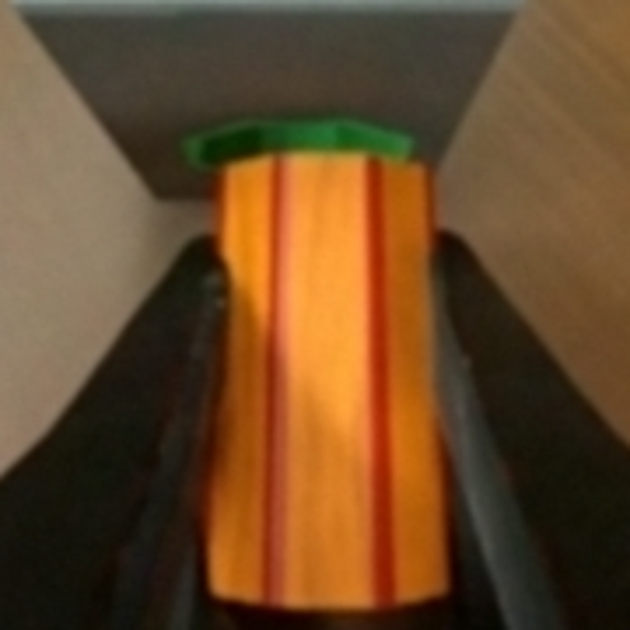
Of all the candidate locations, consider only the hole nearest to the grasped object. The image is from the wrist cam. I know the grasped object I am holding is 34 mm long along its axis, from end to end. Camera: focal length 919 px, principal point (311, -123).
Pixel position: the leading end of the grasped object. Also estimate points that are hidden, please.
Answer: (325, 174)
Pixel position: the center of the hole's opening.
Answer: (297, 152)
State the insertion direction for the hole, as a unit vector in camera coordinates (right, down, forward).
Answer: [-0.01, -0.86, 0.51]
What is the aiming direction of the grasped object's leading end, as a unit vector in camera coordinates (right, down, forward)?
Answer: [0.00, -0.88, 0.47]
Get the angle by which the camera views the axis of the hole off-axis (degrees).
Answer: 76°
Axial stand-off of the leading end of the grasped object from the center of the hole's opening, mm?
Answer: 4.8 mm
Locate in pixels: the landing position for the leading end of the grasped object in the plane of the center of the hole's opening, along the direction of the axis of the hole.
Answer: (324, 127)
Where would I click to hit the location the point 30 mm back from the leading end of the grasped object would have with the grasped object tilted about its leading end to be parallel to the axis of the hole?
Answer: (331, 527)
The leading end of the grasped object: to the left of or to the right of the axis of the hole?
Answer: right
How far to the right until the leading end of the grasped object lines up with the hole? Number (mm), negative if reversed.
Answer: -3.1
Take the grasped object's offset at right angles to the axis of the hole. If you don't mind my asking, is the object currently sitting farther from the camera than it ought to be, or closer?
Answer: closer
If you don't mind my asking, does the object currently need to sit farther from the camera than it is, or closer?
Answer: farther
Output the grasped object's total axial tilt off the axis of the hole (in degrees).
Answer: 2°
